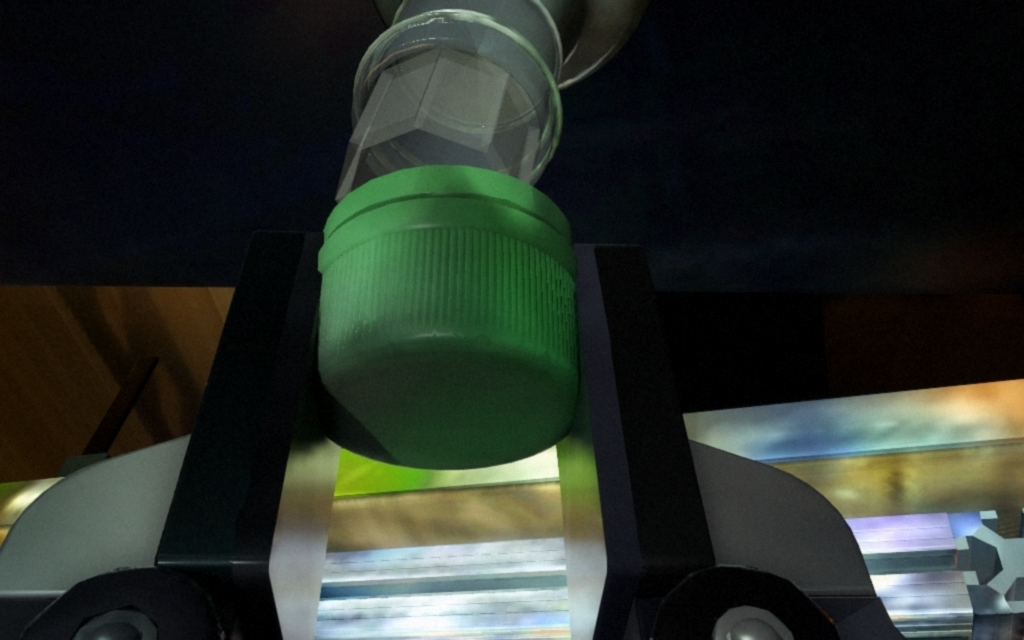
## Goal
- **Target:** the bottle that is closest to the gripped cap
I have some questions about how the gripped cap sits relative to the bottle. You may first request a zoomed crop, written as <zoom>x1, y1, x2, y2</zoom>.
<zoom>250, 0, 720, 470</zoom>
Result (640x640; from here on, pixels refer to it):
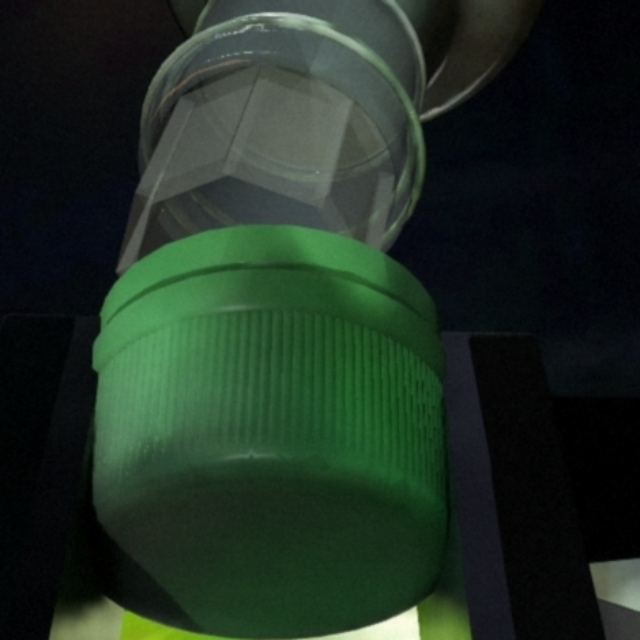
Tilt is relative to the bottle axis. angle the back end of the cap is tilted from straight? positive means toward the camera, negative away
-10°
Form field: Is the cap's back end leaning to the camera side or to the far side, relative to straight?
The back end leans 10° to the far side.
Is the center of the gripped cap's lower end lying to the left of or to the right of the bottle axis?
right
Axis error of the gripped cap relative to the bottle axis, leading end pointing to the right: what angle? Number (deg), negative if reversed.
-12
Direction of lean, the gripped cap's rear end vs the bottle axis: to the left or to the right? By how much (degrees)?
right, 12°
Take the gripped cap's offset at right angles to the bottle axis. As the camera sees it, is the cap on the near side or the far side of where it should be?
the near side
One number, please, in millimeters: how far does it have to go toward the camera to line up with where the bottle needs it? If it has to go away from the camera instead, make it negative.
-1.2 mm
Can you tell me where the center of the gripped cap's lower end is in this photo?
(271, 341)
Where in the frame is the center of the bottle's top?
(243, 274)
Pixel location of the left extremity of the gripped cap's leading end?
(98, 317)
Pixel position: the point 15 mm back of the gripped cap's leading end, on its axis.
(268, 519)
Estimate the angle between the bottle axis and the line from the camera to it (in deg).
38°
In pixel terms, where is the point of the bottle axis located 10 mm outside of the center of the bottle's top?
(217, 355)
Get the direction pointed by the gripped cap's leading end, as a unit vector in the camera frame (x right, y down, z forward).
[-0.03, -0.83, 0.55]
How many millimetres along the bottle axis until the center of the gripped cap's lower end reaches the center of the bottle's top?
8.2 mm
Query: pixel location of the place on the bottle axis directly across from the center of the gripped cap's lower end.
(222, 339)
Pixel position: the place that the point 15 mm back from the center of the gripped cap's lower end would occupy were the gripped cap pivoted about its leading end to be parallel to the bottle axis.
(231, 487)
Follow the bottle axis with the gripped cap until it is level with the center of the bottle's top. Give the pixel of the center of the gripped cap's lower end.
(289, 275)
